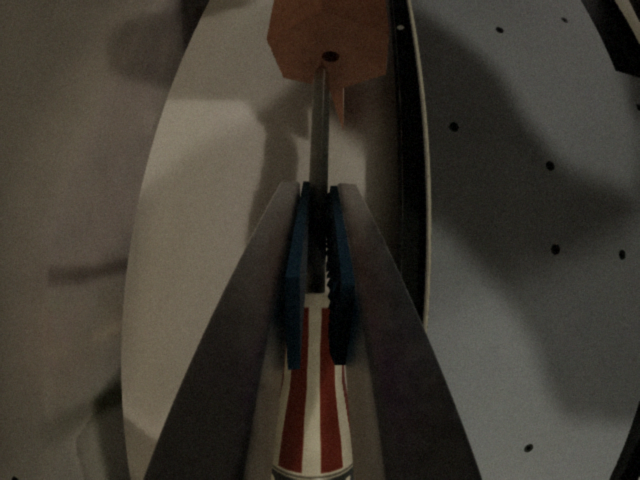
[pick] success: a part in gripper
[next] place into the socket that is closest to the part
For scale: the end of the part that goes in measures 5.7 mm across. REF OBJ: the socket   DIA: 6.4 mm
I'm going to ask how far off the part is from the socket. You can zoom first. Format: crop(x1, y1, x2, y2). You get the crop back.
crop(270, 10, 400, 140)
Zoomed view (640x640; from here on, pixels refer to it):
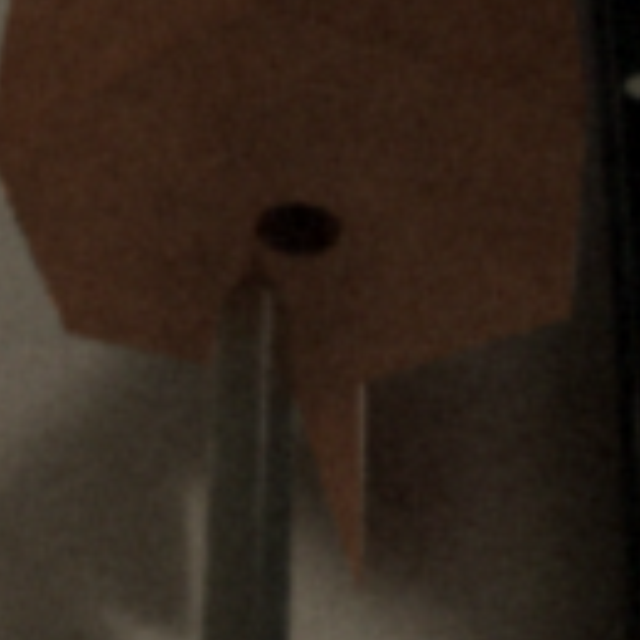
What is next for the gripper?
Move the part 3 mm right and 2 mm farther from the camera. Then slide it straight in.
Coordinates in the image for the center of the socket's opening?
[297, 229]
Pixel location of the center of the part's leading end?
[257, 244]
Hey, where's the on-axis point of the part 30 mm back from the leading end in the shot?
[243, 602]
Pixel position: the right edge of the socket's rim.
[341, 232]
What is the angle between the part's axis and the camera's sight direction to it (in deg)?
50.3 deg
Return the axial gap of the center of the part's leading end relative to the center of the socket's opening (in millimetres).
3 mm
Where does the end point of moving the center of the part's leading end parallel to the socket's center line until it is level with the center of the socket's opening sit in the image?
[259, 211]
